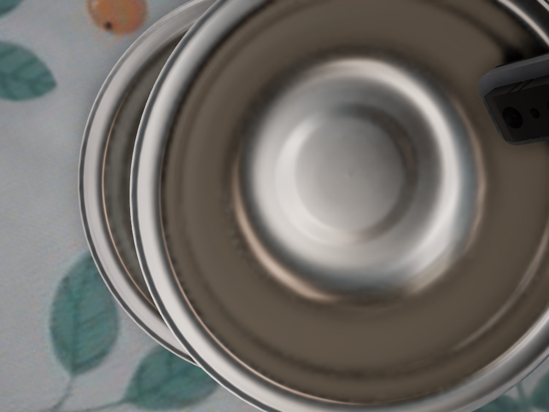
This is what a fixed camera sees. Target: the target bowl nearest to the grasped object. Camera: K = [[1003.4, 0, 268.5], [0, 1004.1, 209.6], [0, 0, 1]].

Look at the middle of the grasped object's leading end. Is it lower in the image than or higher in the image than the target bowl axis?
Lower

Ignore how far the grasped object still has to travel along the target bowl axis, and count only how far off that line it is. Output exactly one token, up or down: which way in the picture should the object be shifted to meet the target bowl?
up

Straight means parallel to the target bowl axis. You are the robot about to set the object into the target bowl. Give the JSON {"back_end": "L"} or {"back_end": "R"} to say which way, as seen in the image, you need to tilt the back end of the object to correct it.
{"back_end": "L"}

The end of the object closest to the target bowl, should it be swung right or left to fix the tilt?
It should be swung right.

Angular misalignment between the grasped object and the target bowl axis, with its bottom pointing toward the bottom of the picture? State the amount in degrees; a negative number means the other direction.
-14

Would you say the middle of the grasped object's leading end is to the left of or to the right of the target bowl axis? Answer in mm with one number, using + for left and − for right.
-20.6

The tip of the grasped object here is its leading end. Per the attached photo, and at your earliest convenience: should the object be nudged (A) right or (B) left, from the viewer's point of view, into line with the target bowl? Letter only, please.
B
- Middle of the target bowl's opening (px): (280, 178)
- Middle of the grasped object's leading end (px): (347, 174)
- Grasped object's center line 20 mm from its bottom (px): (362, 182)
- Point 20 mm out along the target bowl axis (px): (280, 170)

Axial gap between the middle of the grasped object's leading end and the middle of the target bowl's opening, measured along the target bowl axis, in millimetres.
Unclear when looking along the axis: roughly 0 to 28 mm. A look from the side would settle it.
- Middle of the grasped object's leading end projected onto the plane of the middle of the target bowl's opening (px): (344, 180)
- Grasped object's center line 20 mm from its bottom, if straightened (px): (351, 165)
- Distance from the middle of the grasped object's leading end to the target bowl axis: 20.6 mm
